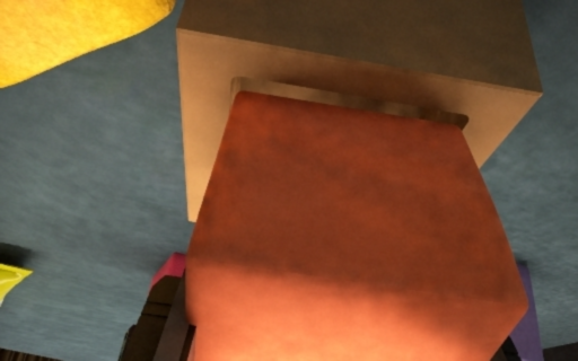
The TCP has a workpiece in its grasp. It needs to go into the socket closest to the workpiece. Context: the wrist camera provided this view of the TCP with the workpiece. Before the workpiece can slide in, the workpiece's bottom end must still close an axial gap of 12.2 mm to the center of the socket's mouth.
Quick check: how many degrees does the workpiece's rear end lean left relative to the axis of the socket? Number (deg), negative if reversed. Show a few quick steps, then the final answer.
Leading end at (327, 191)
50 mm back along its center line: (328, 309)
If it were straight, that would be at (318, 335)
The difference has a component of 8.4 px right
At about 3.56 px/mm, that's 8.4 / 3.56 = 2.4 mm
Its rear end leans asin(2.4 / 50) = 3° that way, so its leading end points left
=> -3
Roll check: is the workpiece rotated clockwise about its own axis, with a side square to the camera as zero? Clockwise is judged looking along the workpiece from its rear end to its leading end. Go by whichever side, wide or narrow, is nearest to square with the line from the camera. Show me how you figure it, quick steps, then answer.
Across its leading end, its midline runs from (228, 176) to (424, 206)
Square to the camera, that would run from (229, 192) to (429, 190)
So it's rolled about 12° clockwise
=> yes
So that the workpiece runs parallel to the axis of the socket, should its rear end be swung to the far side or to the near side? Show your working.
If it were straight, the workpiece would be seen about 58° from end-on
It's seen about 39° from end-on
Its rear end leans 58 - 39 = 19° to the near side, so its leading end points to the far side
=> far side
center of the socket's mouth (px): (328, 163)
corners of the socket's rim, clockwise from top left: (231, 74), (472, 116), (395, 224), (223, 197)
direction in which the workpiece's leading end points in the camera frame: [0.06, -0.62, 0.78]
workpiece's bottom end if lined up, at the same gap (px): (326, 191)
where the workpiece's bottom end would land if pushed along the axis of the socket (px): (329, 162)
